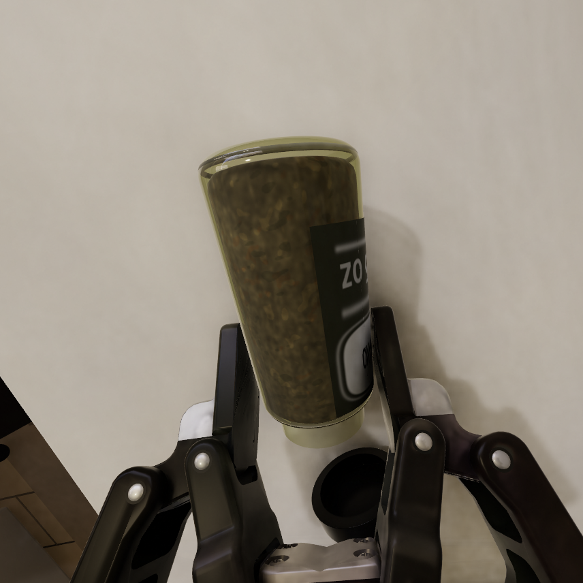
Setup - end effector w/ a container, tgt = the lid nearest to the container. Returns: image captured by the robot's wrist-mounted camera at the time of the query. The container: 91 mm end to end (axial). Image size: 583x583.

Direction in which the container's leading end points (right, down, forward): [0.12, 0.89, 0.44]
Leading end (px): (323, 415)
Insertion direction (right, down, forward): [0.38, 0.88, 0.28]
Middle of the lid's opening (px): (354, 481)
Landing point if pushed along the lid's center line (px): (357, 486)
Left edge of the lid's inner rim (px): (320, 501)
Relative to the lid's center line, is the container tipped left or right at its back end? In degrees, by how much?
Right, 13 degrees
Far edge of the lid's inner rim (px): (343, 459)
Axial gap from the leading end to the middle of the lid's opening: 40.5 mm
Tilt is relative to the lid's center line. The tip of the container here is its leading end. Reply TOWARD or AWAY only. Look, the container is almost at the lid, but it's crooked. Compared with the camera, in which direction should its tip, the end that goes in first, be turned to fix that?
TOWARD
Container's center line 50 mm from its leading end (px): (303, 301)
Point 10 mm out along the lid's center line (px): (346, 465)
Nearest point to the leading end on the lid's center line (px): (320, 412)
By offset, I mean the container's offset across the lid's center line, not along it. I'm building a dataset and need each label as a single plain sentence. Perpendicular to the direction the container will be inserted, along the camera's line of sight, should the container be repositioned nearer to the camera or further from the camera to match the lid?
It should be repositioned further from the camera.
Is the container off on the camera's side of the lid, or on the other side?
the camera's side
